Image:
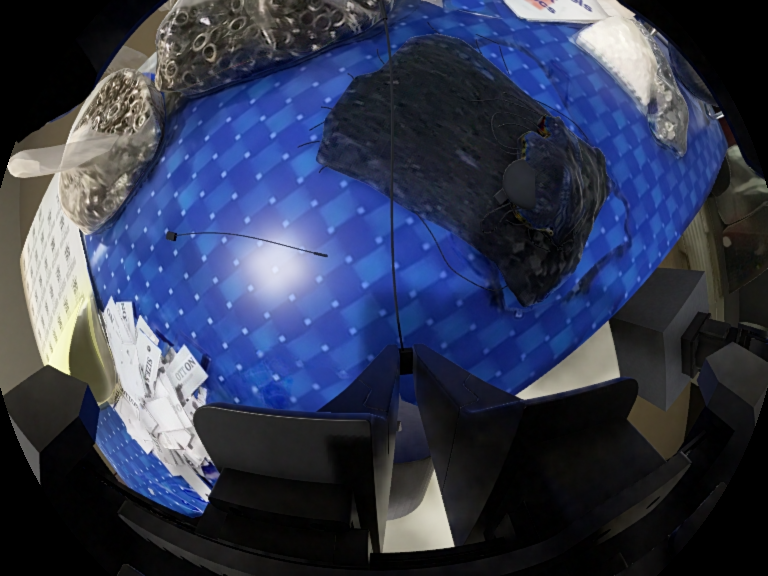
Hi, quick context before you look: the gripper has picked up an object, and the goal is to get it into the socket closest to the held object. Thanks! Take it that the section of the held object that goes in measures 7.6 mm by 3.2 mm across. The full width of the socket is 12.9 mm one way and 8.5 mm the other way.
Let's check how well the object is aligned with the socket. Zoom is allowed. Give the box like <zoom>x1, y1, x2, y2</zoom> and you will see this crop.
<zoom>310, 280, 470, 440</zoom>
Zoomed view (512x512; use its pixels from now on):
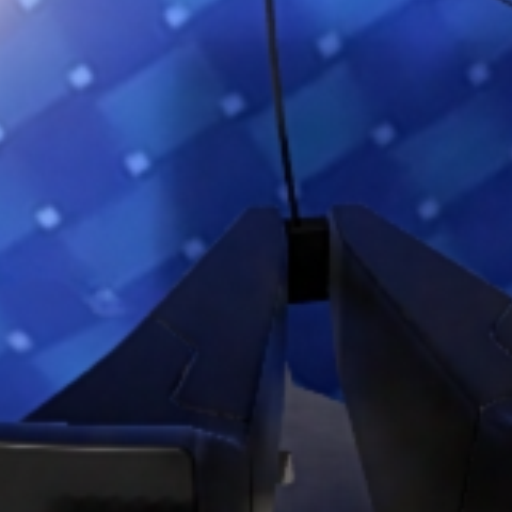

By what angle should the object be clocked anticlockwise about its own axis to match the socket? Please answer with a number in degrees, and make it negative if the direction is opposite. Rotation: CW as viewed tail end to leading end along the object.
-6

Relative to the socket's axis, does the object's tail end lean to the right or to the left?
left

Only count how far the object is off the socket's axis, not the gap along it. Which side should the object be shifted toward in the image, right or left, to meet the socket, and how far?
Left, 3.2 mm

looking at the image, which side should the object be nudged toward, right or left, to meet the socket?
left

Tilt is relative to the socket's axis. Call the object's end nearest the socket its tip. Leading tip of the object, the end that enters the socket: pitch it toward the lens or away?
Toward the lens

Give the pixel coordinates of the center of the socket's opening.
(245, 462)

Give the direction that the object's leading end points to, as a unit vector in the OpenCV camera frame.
[0.02, 0.95, 0.32]

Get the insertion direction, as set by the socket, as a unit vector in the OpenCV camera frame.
[-0.15, 0.98, 0.10]

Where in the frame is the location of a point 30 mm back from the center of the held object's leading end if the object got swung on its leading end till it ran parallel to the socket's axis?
(346, 65)

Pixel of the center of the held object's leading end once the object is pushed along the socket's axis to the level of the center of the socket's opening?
(269, 465)
